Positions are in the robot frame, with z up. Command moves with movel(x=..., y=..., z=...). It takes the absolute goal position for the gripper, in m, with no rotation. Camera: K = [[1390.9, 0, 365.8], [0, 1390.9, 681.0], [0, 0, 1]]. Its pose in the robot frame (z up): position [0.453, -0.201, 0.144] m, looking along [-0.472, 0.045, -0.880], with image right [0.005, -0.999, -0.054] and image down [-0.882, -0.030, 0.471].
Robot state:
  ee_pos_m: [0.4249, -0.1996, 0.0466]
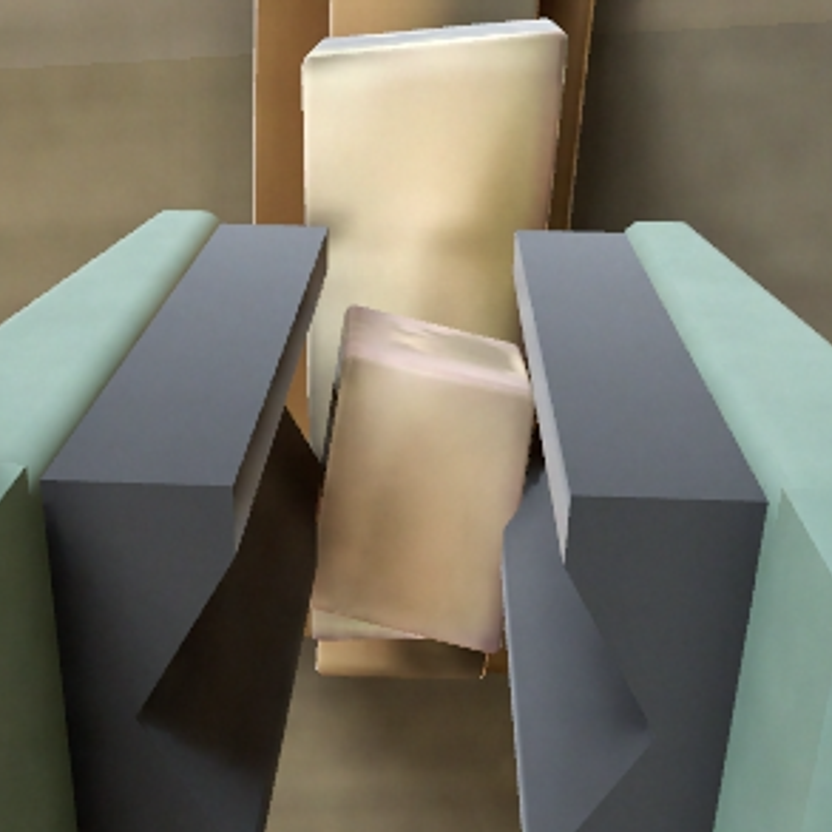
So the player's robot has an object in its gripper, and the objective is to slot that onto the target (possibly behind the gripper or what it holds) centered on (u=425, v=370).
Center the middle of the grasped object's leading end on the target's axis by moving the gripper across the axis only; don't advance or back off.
movel(x=0.4304, y=-0.1998, z=0.0466)
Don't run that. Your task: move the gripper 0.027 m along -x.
movel(x=0.3979, y=-0.1996, z=0.0466)
